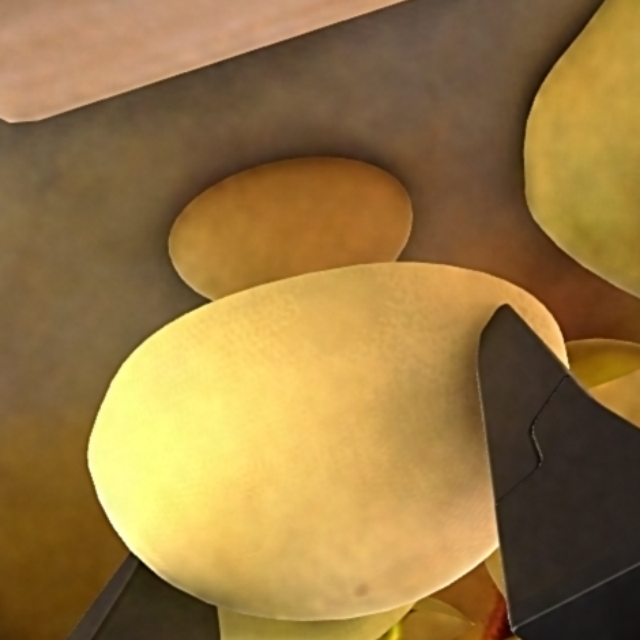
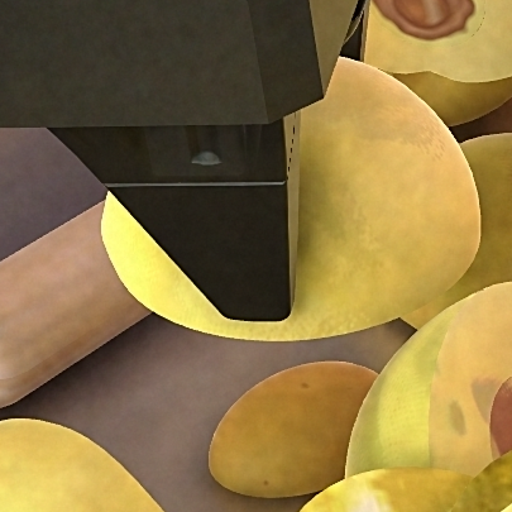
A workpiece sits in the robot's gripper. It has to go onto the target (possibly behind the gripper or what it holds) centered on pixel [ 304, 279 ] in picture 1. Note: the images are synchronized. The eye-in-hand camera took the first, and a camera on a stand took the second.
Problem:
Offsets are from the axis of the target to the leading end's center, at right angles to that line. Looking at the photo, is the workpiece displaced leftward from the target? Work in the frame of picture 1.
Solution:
Yes

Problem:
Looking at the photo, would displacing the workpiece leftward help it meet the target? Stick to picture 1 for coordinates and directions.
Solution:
No

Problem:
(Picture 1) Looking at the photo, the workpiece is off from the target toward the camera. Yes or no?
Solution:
Yes

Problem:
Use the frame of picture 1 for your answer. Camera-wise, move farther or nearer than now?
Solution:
Farther

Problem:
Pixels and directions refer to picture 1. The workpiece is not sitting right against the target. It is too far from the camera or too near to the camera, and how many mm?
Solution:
Too near to the camera, by 2.1 mm.

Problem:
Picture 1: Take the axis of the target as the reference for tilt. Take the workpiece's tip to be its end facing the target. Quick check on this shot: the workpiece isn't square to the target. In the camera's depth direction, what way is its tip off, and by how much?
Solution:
Toward the camera, 5.4°

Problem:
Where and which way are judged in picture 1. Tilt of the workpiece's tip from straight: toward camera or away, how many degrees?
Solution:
Toward, 5.4°

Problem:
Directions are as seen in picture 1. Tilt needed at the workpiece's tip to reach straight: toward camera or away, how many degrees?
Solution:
Away, 5.4°
